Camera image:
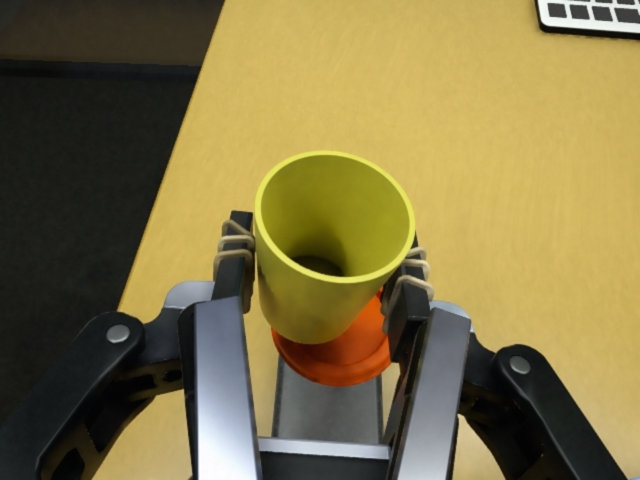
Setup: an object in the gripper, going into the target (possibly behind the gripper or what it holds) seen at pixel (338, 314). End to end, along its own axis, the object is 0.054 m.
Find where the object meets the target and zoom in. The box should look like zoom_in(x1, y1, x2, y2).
zoom_in(180, 210, 420, 450)
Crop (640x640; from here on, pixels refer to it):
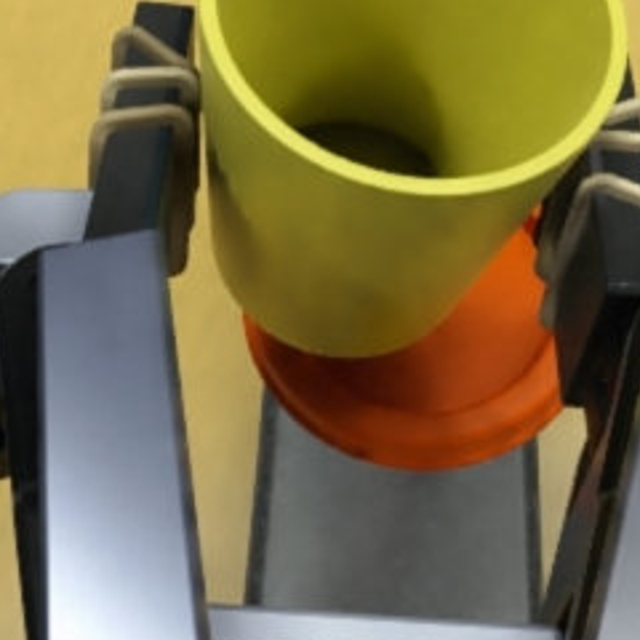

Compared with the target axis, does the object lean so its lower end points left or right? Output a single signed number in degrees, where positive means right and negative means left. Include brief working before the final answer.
Lower end at (342, 234)
50 mm back along its center line: (411, 22)
If it were straight, that would be at (331, 3)
The difference has a component of 79.4 px right
At about 9.44 px/mm, that's 79.4 / 9.44 = 8.4 mm
Its back end leans asin(8.4 / 50) = 10° that way, so its lower end points left
Answer: -10

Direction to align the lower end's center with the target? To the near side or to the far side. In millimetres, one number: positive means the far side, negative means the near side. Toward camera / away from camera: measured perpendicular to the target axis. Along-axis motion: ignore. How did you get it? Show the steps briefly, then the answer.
Lower end at (342, 234), target at (422, 279)
Gap along the axis ≈ 11.1 mm
Pushed straight in, it lands at (344, 272)
Its miss has a component of 6.8 px to the far side
Scale that way ≈ 6.25 px/mm
Offset = 6.8 / 6.25 = 1.1 mm
Answer: -1.1

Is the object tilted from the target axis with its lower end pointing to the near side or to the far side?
far side

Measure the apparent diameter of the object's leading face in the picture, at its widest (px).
265

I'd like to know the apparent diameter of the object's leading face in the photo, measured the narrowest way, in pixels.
235

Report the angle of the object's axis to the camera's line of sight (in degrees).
28

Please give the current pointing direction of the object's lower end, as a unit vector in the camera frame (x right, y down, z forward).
[-0.16, 0.55, 0.82]
